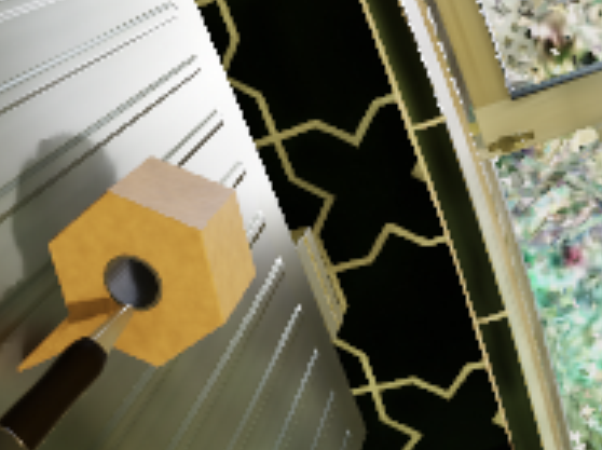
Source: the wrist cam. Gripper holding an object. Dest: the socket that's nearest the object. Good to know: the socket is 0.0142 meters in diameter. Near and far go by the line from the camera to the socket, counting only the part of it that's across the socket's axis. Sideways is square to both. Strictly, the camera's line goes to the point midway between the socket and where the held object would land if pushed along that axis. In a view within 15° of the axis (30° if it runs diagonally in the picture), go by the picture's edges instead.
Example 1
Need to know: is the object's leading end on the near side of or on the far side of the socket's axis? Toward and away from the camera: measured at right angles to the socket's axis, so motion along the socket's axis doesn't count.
far side
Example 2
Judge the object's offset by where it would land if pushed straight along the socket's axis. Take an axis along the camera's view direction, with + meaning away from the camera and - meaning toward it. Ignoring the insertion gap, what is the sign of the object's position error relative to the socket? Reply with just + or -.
+
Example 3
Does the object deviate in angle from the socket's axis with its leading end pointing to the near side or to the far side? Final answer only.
near side
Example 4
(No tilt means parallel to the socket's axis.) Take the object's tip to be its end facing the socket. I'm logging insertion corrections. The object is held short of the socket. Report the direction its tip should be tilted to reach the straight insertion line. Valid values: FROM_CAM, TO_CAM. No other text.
FROM_CAM
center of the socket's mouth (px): [132, 283]
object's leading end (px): [130, 307]
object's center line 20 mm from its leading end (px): [83, 360]
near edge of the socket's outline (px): [147, 266]
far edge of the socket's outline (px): [118, 299]
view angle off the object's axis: 59 degrees
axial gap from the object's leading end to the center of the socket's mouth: 4.9 mm
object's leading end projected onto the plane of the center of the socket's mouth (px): [138, 298]
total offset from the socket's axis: 4.5 mm
